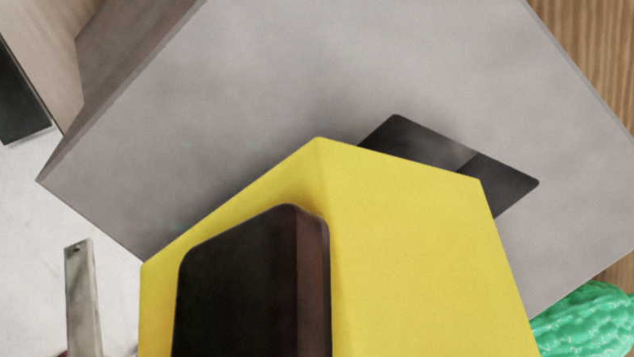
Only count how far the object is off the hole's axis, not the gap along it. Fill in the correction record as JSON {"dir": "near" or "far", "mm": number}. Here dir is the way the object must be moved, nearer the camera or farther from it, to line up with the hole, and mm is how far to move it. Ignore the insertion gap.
{"dir": "far", "mm": 11.3}
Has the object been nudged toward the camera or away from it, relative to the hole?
Toward it
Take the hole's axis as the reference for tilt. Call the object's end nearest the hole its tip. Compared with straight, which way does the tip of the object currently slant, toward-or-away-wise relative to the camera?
Toward the camera
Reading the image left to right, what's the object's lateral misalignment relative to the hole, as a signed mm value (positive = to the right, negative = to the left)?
-12.8 mm
